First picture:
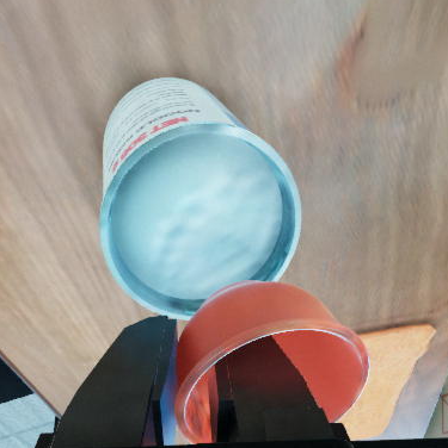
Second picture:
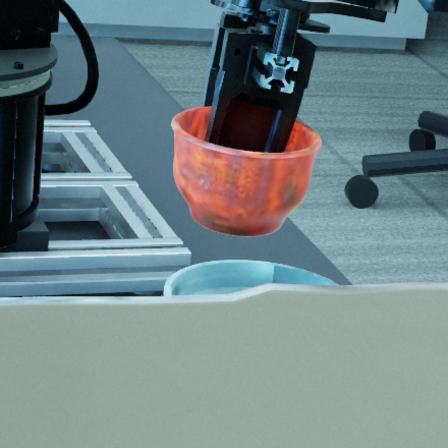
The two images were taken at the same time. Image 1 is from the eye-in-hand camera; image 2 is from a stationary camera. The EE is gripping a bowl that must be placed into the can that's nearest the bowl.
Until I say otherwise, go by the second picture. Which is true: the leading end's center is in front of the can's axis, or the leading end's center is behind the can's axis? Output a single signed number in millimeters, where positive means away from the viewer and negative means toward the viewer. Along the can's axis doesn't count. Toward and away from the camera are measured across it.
-6.8

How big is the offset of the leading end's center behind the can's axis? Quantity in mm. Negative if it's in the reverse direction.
-6.8

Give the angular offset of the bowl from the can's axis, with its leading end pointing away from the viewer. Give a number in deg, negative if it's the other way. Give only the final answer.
0.3

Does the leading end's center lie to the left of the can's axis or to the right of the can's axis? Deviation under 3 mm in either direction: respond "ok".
Left

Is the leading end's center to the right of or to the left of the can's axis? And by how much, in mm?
11.0 mm left
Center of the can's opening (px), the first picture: (205, 240)
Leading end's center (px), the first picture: (241, 320)
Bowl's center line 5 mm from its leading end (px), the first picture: (245, 331)
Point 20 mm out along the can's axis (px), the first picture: (219, 273)
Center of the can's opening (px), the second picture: (261, 295)
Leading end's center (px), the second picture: (236, 223)
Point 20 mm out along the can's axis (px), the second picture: (268, 240)
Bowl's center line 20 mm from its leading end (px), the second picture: (243, 164)
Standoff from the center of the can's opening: 27.1 mm
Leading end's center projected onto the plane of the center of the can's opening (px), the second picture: (227, 300)
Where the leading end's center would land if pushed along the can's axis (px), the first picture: (221, 272)

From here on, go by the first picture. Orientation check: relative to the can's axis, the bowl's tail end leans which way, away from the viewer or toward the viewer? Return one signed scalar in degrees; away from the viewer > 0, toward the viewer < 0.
-0.3
